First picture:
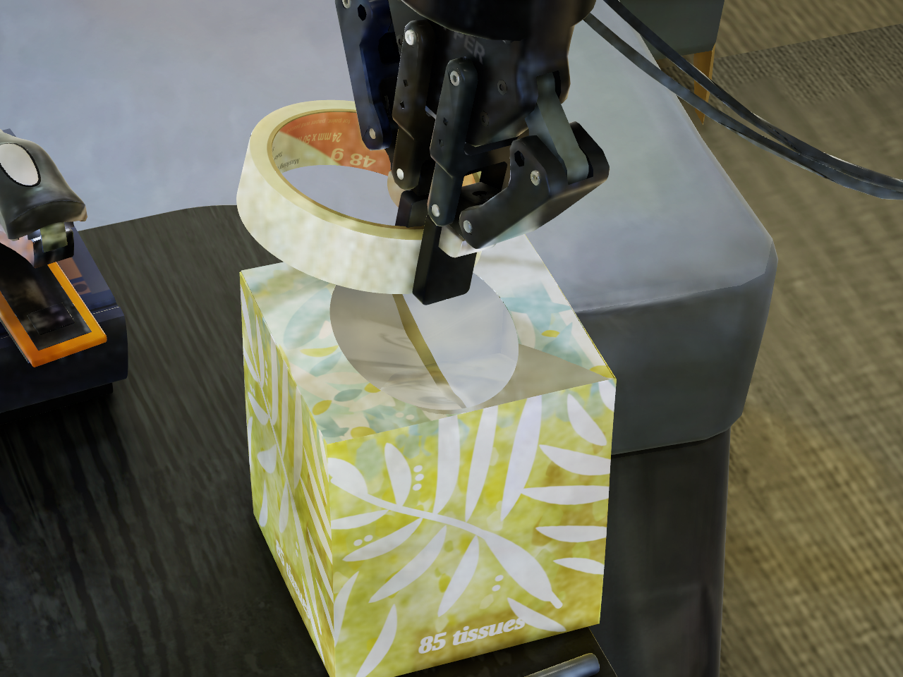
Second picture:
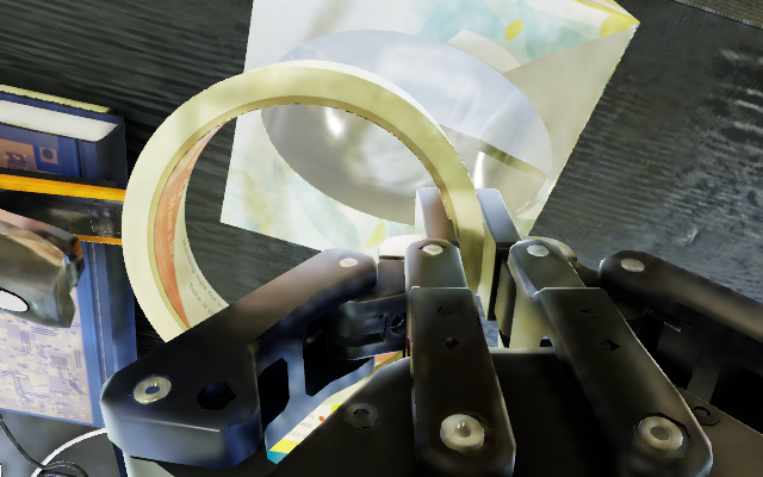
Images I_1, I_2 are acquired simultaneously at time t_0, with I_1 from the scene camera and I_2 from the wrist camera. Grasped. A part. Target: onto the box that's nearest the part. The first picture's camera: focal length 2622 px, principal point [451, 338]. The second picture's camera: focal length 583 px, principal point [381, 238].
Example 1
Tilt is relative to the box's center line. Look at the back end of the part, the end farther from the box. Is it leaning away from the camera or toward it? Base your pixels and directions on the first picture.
Away
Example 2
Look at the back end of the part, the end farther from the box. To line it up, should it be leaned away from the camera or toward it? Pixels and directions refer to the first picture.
Toward it
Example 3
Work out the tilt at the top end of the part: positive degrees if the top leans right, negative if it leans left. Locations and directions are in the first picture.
+14°
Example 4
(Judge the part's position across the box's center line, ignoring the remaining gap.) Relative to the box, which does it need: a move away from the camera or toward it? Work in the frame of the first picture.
toward
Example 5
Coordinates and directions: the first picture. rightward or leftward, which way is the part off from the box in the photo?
leftward
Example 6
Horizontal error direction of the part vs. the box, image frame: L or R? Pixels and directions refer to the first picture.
L
